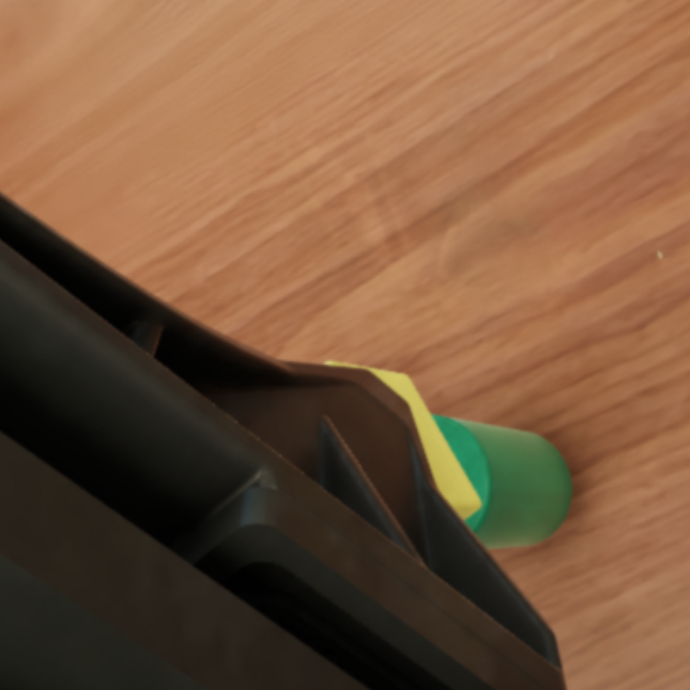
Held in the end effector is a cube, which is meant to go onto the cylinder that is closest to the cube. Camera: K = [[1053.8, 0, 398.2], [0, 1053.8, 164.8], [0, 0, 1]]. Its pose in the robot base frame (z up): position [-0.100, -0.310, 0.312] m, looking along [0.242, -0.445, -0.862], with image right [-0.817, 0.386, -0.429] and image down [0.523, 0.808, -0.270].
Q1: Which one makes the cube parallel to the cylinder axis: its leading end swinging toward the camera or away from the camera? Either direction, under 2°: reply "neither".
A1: away
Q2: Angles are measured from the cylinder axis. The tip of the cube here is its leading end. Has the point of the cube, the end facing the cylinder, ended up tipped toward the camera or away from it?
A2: Toward the camera
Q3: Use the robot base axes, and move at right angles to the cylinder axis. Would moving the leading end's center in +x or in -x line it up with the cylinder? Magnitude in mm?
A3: +x, 3 mm
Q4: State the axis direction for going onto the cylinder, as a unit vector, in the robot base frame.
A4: [0.00, 0.00, -1.00]
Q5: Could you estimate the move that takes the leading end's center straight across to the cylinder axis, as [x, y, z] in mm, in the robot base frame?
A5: [2.9, -0.7, 0.0]
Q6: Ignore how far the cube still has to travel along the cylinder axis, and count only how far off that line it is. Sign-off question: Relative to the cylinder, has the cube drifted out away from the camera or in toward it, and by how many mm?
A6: In toward the camera, 3 mm
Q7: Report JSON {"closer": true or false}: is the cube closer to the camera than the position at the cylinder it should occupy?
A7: {"closer": true}
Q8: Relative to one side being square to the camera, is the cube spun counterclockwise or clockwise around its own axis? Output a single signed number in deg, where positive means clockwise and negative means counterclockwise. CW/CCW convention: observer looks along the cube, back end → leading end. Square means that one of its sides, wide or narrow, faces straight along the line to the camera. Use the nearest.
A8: -32.4
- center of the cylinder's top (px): (426, 483)
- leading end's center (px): (392, 479)
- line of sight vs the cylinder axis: 24.0°
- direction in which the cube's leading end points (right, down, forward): [0.51, 0.24, 0.83]
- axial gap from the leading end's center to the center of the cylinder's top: 23 mm
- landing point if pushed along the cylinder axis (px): (438, 480)
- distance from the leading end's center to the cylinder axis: 3 mm
